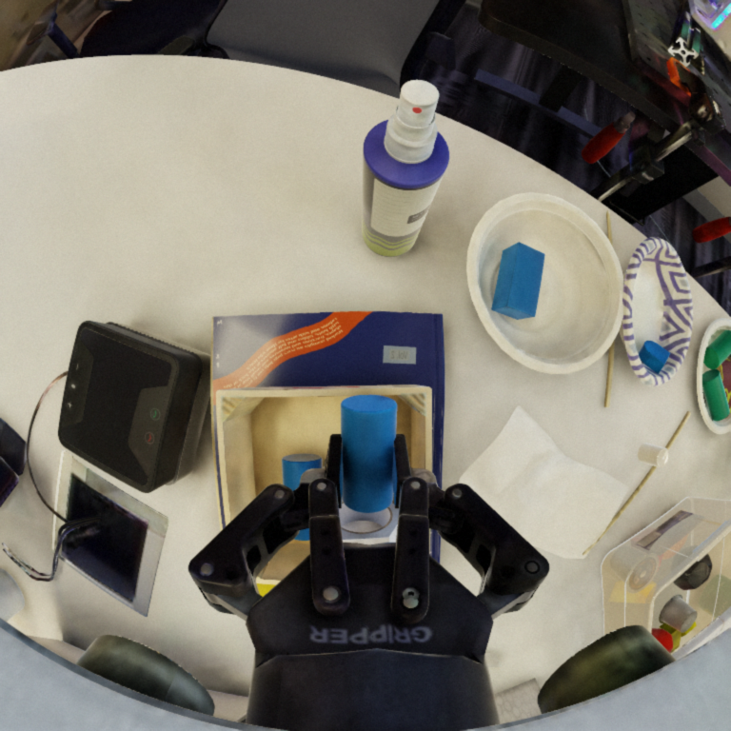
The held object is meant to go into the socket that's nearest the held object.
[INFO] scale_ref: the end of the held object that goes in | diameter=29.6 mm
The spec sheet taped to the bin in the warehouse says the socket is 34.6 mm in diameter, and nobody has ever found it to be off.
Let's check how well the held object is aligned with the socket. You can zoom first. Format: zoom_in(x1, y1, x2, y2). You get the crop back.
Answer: zoom_in(250, 340, 490, 580)
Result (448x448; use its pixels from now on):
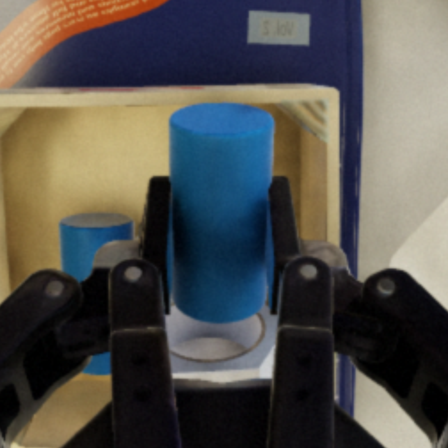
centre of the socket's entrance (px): (208, 326)
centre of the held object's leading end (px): (219, 297)
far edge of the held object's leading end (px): (218, 273)
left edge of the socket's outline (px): (155, 326)
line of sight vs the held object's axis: 56.1°
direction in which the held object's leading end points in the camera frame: [-0.01, 0.97, 0.22]
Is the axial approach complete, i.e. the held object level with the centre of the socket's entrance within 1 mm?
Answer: no
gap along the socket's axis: 14 mm
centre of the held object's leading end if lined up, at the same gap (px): (208, 292)
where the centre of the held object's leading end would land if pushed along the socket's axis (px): (219, 332)
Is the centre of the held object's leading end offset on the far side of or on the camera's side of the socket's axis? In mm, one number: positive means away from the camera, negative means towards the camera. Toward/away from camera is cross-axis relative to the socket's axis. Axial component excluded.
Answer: -3
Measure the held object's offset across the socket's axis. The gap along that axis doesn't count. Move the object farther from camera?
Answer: Yes
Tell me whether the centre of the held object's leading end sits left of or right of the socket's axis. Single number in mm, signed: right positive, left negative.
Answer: 3
